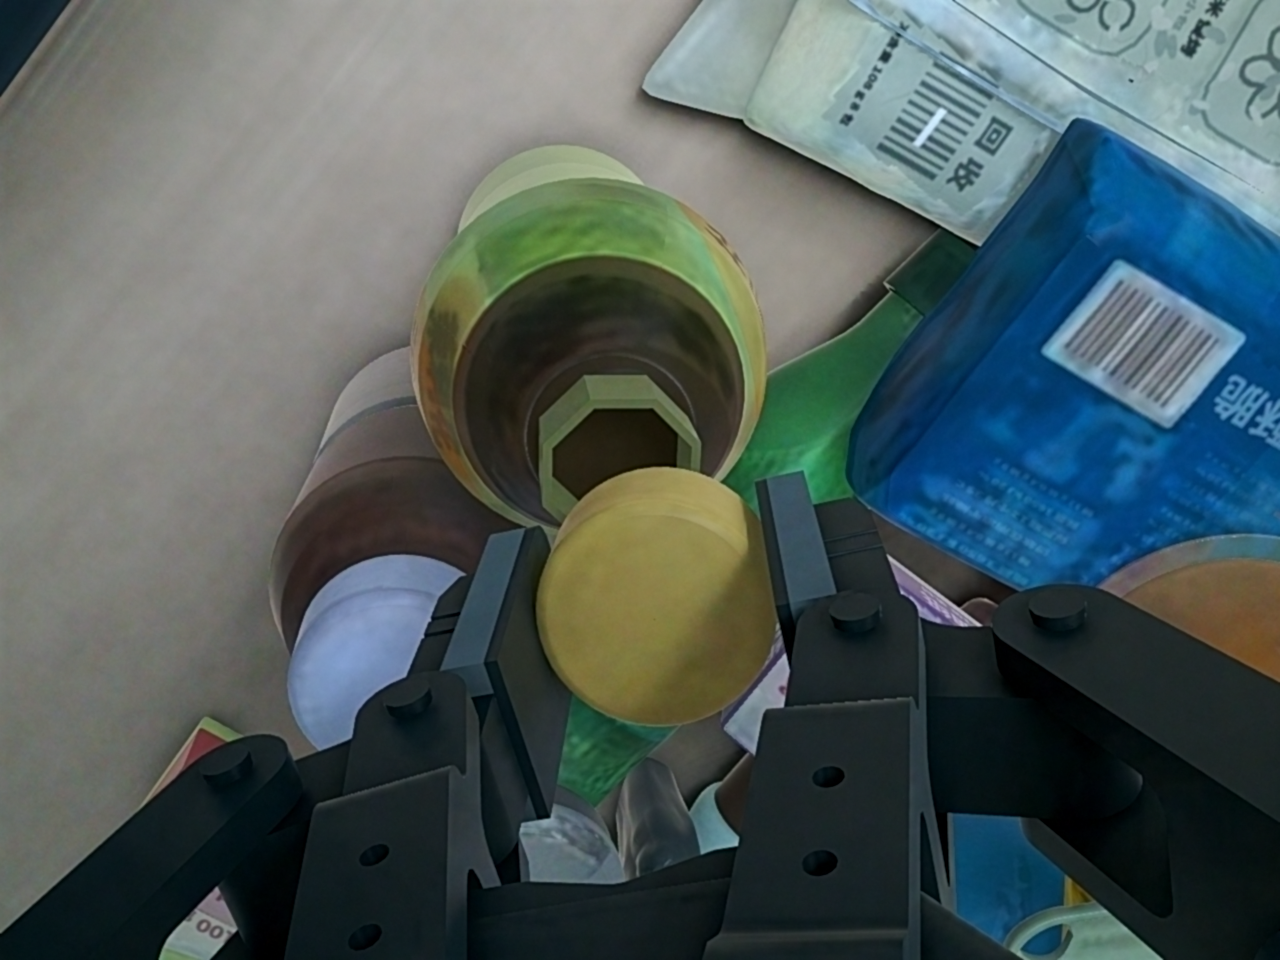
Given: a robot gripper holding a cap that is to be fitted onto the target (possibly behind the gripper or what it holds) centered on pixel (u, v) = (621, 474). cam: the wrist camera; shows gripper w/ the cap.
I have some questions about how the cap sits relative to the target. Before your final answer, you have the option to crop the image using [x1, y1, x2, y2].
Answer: [440, 350, 880, 790]
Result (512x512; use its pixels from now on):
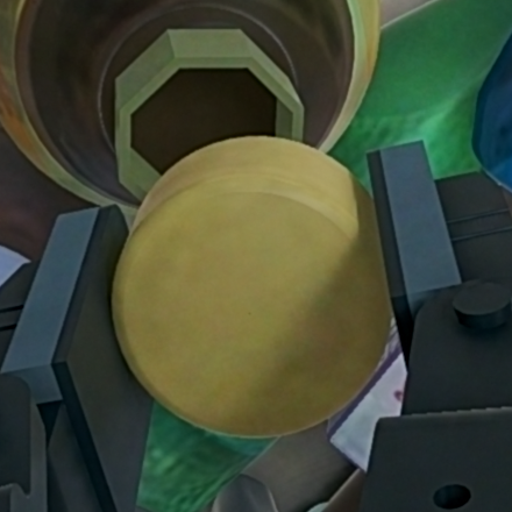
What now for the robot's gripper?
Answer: Tilt the cap's tail end 9 deg right and 9 deg away from the camera, pivoting on its leading end. Move the cap 1.6 mm left and 7.7 mm towards the camera. Then guide it straight on.
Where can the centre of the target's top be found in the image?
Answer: x=211, y=145
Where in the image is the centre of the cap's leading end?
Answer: x=260, y=260
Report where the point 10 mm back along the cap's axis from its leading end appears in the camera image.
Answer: x=254, y=290
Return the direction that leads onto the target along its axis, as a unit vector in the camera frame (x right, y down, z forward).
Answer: [-0.12, -0.35, 0.93]
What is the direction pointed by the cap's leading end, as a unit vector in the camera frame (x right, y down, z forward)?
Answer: [0.08, -0.26, 0.96]
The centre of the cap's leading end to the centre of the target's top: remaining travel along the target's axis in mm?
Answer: 20.5 mm
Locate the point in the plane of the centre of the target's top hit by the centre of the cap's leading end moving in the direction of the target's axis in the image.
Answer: x=239, y=193
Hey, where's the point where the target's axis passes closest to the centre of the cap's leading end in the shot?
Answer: x=229, y=207
